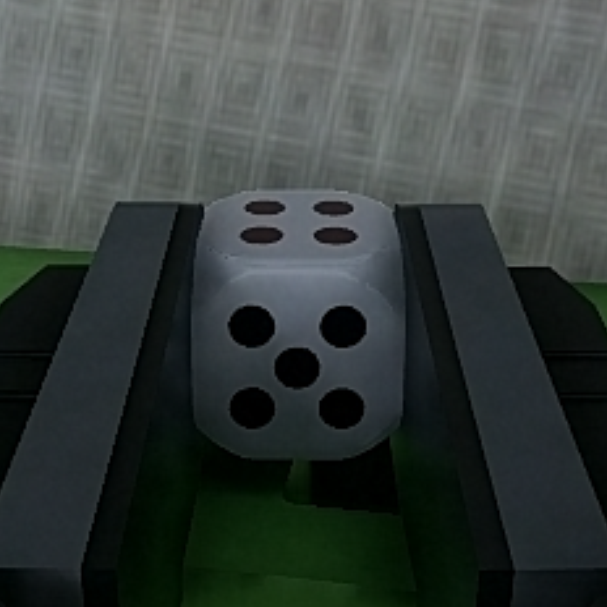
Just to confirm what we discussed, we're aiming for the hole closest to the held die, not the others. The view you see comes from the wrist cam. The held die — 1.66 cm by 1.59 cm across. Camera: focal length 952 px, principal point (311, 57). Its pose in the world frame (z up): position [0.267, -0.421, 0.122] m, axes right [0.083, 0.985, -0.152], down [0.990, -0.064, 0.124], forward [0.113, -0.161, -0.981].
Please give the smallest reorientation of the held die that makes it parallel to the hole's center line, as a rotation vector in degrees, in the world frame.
[-1, -5, 1]
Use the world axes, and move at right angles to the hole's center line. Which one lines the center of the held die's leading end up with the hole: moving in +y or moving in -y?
+y
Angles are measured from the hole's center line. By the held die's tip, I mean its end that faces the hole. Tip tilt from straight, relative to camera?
5° away from the camera.
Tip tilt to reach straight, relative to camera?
5° toward the camera.
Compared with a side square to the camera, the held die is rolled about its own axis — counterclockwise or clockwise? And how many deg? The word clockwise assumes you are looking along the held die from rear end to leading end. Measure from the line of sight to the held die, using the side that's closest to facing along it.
0°
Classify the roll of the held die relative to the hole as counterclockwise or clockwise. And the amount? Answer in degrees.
counterclockwise, 9°
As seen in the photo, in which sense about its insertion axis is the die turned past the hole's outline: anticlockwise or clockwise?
anticlockwise
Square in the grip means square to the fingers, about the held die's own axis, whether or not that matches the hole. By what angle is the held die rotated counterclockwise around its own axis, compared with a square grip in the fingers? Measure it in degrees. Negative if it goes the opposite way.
0
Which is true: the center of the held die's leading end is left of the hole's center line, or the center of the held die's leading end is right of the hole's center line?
left
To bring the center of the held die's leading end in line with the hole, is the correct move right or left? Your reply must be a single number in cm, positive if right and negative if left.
+0.85
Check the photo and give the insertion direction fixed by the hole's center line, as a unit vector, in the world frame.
[1.00, -0.09, 0.00]
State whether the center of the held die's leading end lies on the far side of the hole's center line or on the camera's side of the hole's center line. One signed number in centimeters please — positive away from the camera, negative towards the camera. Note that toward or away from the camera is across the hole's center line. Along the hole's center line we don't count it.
-0.04
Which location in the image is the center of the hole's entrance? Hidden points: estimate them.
(397, 455)
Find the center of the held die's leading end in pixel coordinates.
(297, 406)
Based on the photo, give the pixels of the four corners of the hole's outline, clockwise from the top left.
(312, 400), (497, 416), (505, 525), (279, 502)
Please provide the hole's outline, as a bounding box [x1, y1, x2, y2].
[279, 400, 505, 525]
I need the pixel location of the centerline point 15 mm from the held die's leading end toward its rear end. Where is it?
(298, 239)
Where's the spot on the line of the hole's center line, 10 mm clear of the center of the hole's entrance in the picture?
(400, 343)
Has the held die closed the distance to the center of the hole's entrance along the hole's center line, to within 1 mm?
no
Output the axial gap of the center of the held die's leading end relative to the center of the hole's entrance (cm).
0.44 cm
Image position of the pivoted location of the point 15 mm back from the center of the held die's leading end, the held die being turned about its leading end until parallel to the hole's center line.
(298, 233)
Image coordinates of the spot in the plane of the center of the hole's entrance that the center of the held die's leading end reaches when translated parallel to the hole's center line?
(297, 455)
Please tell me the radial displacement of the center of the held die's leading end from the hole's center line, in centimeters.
0.85 cm
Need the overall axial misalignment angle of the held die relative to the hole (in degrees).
5°
